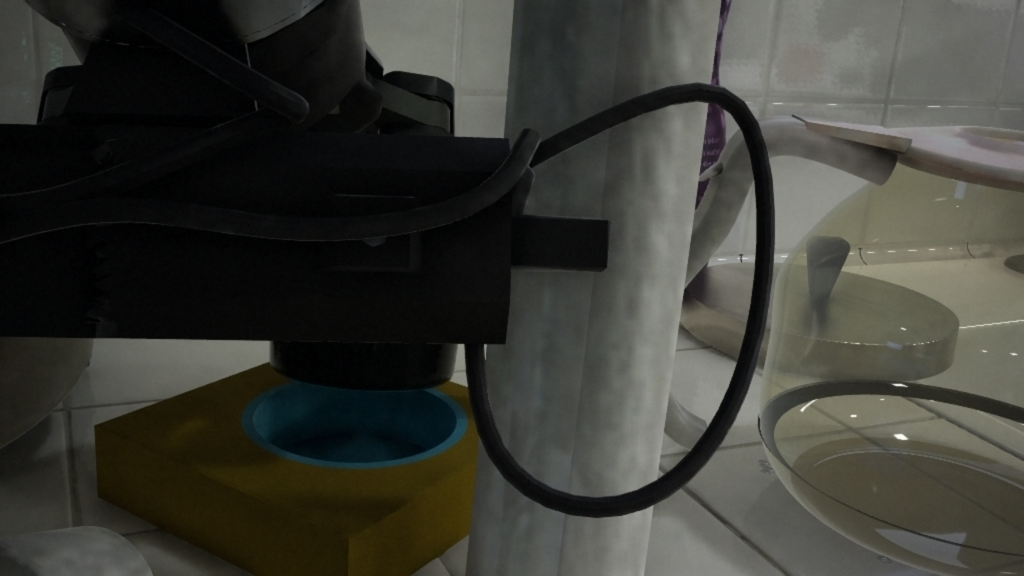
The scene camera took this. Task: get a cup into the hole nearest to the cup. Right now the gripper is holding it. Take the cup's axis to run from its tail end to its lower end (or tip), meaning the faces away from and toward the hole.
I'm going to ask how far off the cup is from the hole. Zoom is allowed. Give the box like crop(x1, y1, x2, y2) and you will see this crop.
crop(160, 146, 590, 576)
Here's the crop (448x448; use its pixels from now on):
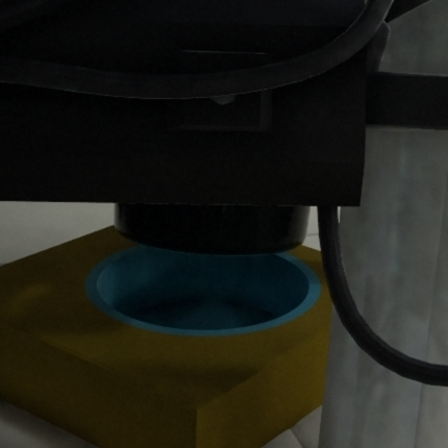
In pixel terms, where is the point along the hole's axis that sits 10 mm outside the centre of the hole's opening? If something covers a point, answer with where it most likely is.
[205, 256]
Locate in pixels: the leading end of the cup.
[210, 237]
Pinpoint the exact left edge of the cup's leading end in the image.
[116, 232]
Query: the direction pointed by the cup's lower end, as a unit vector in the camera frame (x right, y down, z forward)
[-0.09, 0.99, 0.10]
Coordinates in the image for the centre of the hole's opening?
[204, 281]
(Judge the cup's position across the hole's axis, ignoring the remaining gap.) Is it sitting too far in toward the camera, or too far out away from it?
Too far out away from it
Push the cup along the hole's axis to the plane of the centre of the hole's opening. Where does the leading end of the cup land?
[209, 266]
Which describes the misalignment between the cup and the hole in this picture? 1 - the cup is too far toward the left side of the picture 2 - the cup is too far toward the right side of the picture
2
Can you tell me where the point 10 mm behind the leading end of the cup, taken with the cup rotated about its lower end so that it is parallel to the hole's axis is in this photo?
[211, 212]
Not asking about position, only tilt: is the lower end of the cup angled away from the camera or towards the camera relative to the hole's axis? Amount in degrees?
Towards, 11°
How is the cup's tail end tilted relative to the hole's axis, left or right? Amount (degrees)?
Right, 2°
